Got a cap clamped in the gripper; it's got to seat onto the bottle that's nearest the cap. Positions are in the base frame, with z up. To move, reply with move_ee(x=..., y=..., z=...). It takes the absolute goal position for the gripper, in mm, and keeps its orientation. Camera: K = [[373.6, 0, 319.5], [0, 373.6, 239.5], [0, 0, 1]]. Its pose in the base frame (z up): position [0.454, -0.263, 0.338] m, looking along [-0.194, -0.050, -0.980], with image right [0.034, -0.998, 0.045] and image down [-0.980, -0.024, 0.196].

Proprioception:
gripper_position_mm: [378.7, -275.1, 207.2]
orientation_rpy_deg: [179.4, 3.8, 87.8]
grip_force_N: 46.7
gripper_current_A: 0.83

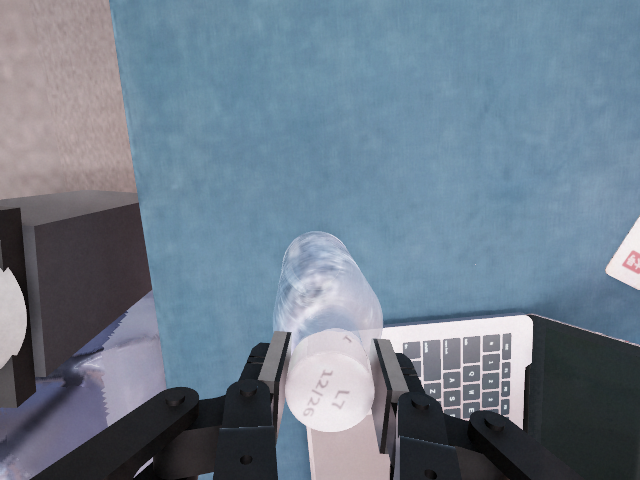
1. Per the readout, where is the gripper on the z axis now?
207.2

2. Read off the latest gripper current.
0.83 A

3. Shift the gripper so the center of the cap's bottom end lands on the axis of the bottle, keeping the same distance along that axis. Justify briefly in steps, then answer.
Now at [378.7, -275.1, 207.2]
Move by [-0.7, -2.9, 0.0]
x: 378.7 - 0.7 = 378.0
y: -275.1 - 2.9 = -278.0
z: 207.2 + 0.0 = 207.2
Answer: move_ee(x=378.0, y=-278.0, z=207.2)

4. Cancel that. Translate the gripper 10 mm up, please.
move_ee(x=378.7, y=-275.1, z=217.2)
